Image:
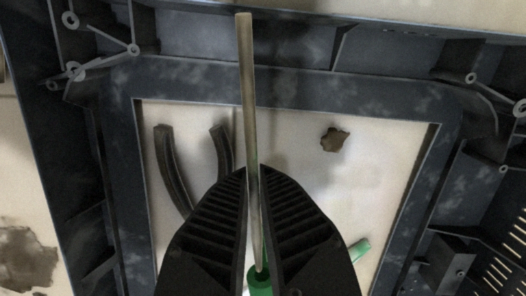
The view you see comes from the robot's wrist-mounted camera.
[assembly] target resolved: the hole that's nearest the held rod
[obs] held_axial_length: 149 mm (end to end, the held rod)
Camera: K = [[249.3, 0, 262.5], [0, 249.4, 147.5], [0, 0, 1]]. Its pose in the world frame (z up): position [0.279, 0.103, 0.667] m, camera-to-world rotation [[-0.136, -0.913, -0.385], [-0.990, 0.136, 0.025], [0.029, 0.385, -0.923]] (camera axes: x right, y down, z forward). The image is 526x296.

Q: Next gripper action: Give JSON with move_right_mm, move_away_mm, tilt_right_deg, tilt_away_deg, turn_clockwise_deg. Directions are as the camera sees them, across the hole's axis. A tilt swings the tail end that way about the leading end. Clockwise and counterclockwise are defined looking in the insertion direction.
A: {"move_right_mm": 1.6, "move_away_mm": 3.6, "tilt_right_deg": -3, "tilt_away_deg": 15, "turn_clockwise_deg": 0}
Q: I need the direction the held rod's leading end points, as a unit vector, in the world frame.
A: [-0.96, 0.10, -0.25]
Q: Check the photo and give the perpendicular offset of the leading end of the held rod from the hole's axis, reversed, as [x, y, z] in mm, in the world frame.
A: [0.0, -1.1, -3.7]
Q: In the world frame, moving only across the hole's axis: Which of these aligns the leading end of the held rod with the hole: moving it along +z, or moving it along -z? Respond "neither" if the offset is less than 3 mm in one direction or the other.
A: -z
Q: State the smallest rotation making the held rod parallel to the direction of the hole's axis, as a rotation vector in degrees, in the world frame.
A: [0, 15, 5]
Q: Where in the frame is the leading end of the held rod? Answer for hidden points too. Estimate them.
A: (258, 269)
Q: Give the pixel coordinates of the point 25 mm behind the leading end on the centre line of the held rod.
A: (257, 248)
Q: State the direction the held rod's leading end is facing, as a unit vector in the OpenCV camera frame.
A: [0.02, 0.80, 0.60]
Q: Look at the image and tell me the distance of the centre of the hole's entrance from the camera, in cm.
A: 19.0 cm
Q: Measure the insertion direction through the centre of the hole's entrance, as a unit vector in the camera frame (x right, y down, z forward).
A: [0.12, 0.91, 0.39]
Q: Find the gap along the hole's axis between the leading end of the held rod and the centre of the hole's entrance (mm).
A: 9 mm
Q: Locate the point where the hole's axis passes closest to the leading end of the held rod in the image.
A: (260, 264)
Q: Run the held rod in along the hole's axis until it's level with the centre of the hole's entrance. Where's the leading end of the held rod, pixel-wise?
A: (260, 279)
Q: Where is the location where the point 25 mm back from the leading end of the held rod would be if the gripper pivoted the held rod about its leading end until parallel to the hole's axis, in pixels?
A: (253, 239)
